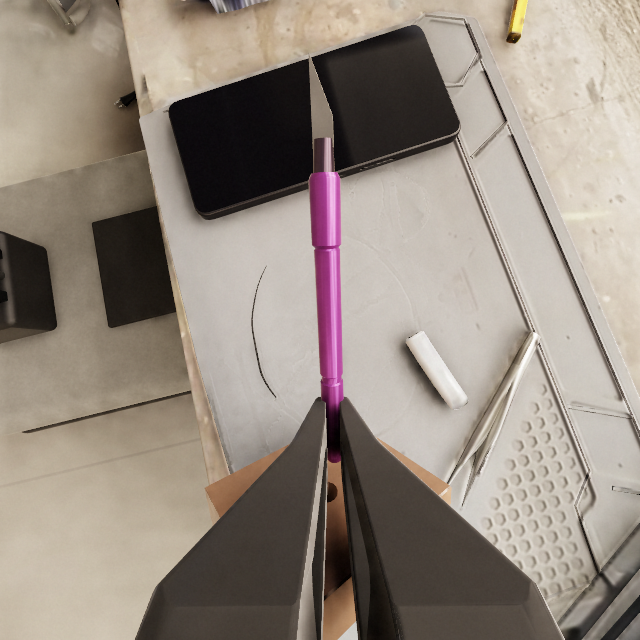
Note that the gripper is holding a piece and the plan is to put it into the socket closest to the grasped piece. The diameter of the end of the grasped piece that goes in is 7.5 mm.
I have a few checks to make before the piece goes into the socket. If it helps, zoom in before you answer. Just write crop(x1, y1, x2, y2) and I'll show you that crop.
crop(250, 360, 420, 530)
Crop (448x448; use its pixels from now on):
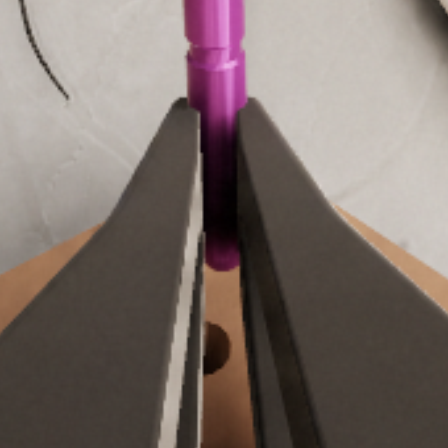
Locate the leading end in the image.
(223,257)
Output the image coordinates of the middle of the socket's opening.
(196,347)
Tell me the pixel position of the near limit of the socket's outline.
(197,377)
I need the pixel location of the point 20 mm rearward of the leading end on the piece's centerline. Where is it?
(218,133)
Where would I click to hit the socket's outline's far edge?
(195,320)
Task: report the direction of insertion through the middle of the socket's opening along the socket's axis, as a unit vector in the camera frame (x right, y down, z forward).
[0.07, 0.95, 0.30]
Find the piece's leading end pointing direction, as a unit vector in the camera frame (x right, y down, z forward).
[0.04, 0.94, 0.33]
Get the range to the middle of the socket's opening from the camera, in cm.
13.4 cm
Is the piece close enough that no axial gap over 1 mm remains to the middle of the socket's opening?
No
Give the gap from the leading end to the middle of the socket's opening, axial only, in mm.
12.6
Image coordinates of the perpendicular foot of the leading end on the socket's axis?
(190,272)
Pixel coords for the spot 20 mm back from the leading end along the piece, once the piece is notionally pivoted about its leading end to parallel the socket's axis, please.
(214,130)
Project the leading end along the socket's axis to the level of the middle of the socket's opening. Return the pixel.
(227,331)
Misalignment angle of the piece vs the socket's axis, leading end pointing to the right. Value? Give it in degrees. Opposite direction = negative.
-1
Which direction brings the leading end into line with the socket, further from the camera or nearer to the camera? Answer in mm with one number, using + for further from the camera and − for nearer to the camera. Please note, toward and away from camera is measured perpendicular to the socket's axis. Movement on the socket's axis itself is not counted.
-2.4
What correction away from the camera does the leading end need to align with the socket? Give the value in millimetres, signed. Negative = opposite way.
-2.4
